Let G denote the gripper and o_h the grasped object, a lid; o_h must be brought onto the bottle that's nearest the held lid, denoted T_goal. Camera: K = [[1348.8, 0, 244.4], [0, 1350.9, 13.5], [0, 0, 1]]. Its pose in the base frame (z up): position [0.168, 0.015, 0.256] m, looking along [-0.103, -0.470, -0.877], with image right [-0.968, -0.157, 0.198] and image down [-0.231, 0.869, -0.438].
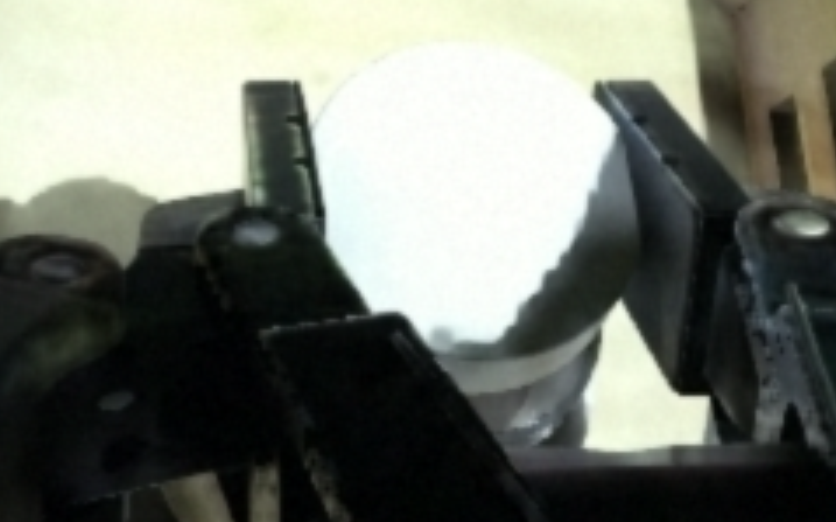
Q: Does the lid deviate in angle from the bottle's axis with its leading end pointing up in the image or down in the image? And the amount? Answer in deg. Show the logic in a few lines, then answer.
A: Leading end at [456, 227]
10 mm back along its center line: [470, 194]
If it were straight, that would be at [485, 201]
The difference has a component of 6.7 px up in the image
At about 8.38 px/mm, that's 6.7 / 8.38 = 0.8 mm
Its back end leans asin(0.8 / 10) = 5° that way, so its leading end points down in the image
So: down, 5°
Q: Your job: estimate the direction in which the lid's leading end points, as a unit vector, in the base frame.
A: [-0.18, 0.05, -0.98]
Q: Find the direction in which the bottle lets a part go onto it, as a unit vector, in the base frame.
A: [0.00, 0.00, -1.00]
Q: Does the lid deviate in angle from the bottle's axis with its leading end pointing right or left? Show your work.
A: Leading end at [456, 227]
10 mm back along its center line: [470, 194]
If it were straight, that would be at [485, 201]
The difference has a component of 14.4 px left
At about 8.31 px/mm, that's 14.4 / 8.31 = 1.7 mm
Its back end leans asin(1.7 / 10) = 10° that way, so its leading end points right
So: right
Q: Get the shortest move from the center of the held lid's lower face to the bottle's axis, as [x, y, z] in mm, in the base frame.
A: [-5.8, 5.9, 0.0]
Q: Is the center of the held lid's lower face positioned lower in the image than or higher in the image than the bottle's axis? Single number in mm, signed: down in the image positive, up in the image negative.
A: -6.7
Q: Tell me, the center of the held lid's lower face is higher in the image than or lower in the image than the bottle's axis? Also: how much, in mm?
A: higher, 6.7 mm
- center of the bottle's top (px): [473, 301]
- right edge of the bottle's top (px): [605, 308]
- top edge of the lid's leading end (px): [443, 81]
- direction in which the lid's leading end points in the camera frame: [-0.02, 0.52, 0.86]
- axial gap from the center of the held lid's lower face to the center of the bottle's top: 8.4 mm
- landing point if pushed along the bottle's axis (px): [434, 247]
